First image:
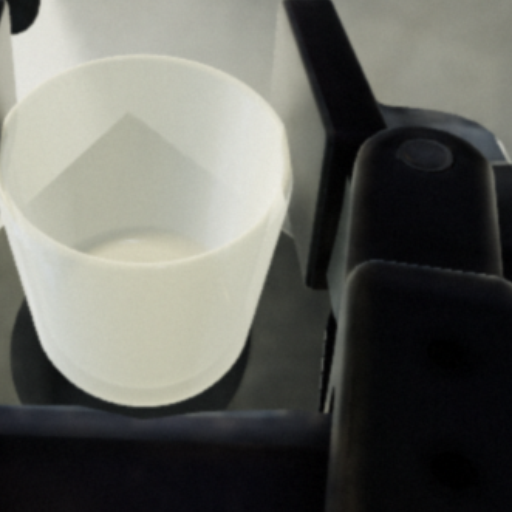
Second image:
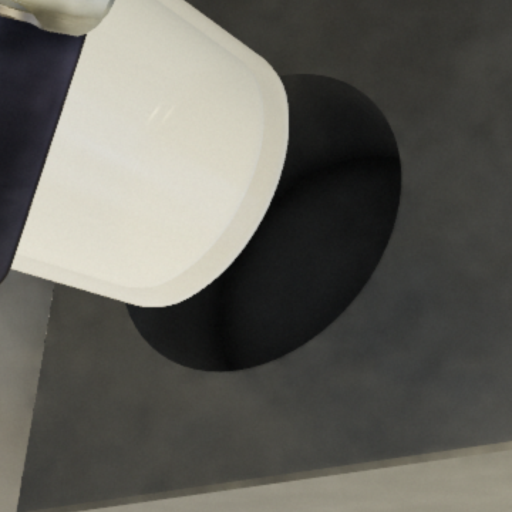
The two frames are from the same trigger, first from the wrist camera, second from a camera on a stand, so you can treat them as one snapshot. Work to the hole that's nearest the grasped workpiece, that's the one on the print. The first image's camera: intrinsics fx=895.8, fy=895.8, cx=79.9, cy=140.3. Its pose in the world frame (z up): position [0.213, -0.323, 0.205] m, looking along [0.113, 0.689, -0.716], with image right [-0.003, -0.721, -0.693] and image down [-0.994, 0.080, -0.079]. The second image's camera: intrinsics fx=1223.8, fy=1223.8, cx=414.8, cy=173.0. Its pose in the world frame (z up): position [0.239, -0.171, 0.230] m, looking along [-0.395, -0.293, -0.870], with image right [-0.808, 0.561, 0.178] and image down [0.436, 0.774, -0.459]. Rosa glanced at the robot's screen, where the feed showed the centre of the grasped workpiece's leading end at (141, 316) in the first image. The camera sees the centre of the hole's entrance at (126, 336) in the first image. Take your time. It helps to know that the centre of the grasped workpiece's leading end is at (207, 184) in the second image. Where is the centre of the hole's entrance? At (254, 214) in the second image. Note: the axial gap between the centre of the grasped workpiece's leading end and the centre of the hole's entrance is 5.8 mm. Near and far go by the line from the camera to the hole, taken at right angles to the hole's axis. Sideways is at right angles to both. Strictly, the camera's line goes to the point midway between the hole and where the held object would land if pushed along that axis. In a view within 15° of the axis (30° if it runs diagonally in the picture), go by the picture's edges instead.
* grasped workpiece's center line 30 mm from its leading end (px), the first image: (141, 192)
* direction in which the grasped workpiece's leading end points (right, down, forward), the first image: [0.05, 0.71, 0.71]
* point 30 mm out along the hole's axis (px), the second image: (103, 93)
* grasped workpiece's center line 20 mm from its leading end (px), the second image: (69, 115)
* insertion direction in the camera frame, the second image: [0.43, 0.46, 0.78]
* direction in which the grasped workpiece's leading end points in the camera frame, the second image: [0.68, 0.40, 0.61]
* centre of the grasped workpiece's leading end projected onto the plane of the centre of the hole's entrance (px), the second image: (233, 204)
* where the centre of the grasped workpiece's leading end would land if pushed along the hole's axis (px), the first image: (149, 330)
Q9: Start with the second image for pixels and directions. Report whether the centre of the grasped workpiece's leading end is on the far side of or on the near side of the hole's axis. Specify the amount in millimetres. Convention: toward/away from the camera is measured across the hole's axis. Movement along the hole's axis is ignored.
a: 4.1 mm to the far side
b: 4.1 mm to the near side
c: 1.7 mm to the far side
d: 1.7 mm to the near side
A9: a
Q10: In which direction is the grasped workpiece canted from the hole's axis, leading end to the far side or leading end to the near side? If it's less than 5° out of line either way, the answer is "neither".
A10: near side
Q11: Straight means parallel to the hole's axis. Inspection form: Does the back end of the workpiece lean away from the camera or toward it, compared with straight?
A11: The back end leans 14° away from the camera.
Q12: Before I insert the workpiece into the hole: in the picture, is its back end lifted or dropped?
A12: Dropped
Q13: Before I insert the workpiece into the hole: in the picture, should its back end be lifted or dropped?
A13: Lifted
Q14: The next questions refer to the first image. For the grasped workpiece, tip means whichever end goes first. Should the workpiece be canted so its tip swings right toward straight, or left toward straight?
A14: Right
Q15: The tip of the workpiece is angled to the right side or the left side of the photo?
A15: It is angled to the left side.
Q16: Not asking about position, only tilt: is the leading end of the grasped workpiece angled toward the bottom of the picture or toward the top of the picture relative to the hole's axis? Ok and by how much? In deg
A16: down, 10°
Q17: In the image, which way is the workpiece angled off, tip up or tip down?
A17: Tip down
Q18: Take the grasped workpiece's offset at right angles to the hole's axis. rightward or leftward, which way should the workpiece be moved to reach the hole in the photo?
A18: leftward
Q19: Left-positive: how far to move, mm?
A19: 4.1 mm
